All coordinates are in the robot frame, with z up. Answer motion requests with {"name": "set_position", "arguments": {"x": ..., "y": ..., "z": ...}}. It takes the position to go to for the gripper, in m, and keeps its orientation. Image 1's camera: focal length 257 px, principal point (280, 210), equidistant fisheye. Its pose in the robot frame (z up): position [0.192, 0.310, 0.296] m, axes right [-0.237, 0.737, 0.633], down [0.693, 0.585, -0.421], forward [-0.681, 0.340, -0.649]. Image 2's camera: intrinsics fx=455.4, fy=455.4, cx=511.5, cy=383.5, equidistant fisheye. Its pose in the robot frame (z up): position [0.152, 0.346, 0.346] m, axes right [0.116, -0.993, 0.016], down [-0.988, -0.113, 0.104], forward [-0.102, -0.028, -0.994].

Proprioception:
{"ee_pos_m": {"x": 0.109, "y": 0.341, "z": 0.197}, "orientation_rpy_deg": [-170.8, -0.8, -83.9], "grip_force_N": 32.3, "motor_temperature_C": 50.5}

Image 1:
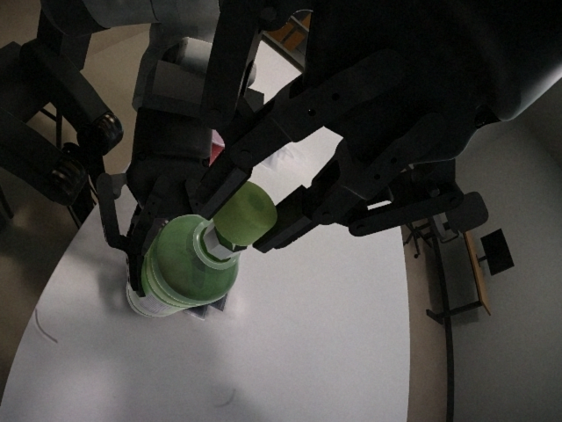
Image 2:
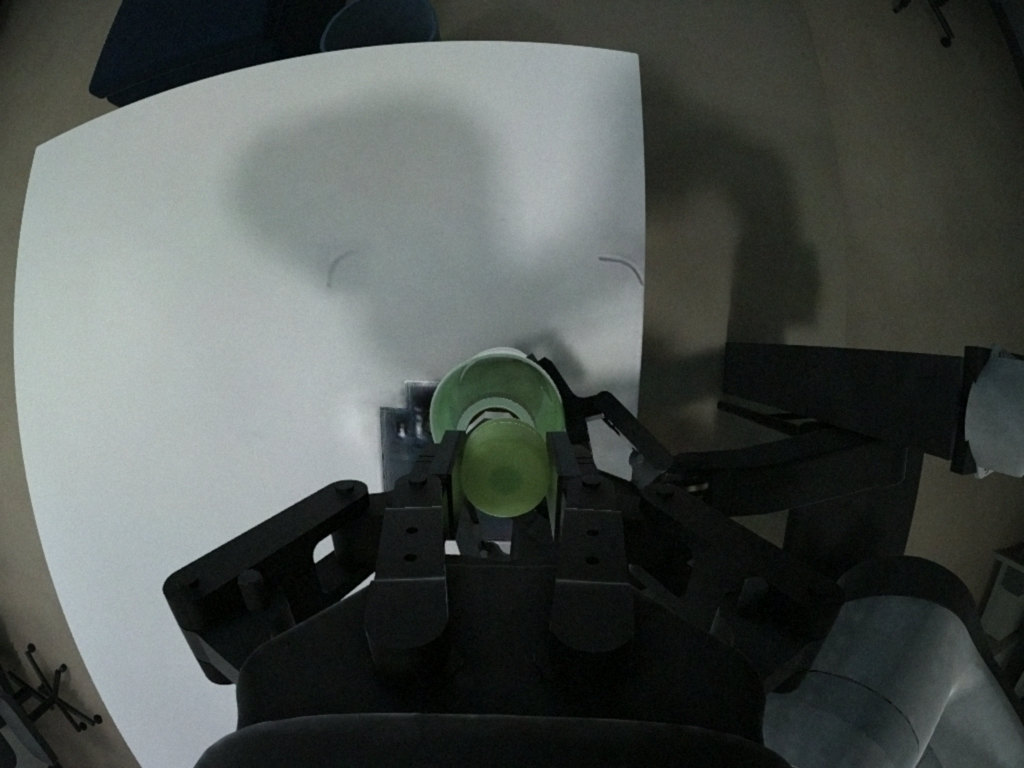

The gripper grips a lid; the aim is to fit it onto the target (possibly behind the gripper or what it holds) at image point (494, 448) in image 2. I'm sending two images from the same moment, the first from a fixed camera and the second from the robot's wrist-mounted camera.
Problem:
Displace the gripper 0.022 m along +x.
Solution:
{"name": "set_position", "arguments": {"x": 0.131, "y": 0.341, "z": 0.197}}
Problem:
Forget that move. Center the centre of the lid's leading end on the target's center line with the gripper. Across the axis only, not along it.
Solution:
{"name": "set_position", "arguments": {"x": 0.109, "y": 0.345, "z": 0.197}}
